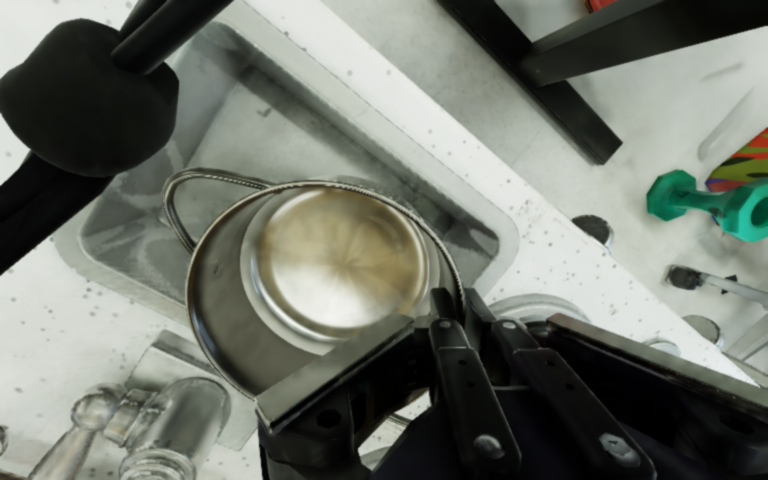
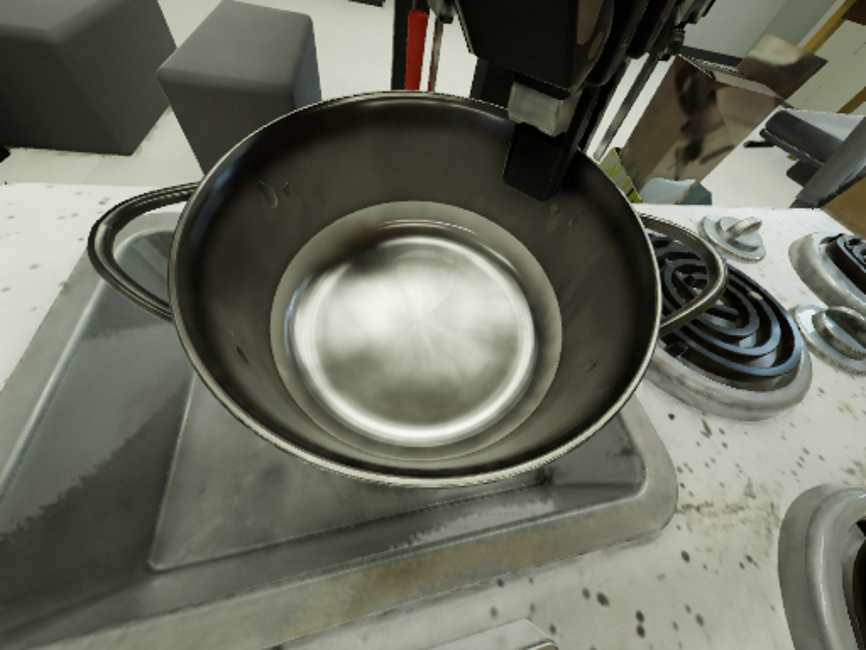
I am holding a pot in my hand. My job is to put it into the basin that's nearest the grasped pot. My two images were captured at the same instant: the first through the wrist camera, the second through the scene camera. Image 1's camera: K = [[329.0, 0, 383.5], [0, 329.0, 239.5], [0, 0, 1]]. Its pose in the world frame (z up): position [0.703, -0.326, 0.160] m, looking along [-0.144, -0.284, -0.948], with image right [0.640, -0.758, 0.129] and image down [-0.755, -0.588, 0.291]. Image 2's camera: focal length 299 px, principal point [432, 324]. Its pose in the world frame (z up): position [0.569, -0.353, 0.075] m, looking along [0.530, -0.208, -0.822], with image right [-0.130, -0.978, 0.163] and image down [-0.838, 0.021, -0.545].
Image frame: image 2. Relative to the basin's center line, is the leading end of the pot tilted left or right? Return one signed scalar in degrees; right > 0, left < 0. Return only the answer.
4
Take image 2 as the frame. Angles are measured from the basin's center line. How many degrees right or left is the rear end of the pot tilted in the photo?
4° left.
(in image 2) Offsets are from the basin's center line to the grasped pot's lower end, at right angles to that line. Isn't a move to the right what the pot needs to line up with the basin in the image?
No
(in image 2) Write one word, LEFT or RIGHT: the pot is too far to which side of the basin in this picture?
RIGHT
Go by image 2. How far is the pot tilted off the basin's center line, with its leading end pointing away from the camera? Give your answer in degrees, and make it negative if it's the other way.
8
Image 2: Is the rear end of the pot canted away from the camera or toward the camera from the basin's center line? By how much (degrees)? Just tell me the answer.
toward, 8°
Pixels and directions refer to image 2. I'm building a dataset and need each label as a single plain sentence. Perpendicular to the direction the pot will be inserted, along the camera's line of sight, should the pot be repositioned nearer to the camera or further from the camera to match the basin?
It should be repositioned nearer to the camera.
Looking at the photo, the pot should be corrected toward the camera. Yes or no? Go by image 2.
Yes
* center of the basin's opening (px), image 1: [307, 244]
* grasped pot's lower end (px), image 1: [343, 265]
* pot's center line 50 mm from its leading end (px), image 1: [329, 306]
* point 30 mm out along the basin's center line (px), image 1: [302, 260]
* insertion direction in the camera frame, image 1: [-0.13, -0.29, 0.95]
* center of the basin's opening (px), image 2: [366, 345]
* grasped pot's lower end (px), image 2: [420, 321]
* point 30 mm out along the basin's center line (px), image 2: [364, 306]
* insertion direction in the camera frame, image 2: [-0.16, 0.55, 0.82]
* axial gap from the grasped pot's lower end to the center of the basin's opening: 10.4 mm
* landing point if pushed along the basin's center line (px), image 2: [417, 333]
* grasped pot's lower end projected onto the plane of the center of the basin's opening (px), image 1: [342, 259]
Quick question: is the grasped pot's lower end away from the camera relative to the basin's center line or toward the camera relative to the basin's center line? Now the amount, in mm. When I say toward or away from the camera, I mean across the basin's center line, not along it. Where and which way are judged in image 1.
away, 7.7 mm
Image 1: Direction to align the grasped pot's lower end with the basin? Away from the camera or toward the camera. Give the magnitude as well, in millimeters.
toward, 7.7 mm
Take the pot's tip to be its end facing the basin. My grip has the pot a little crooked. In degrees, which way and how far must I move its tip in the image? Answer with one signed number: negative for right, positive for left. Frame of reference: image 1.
8°
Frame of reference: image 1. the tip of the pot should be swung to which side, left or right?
left
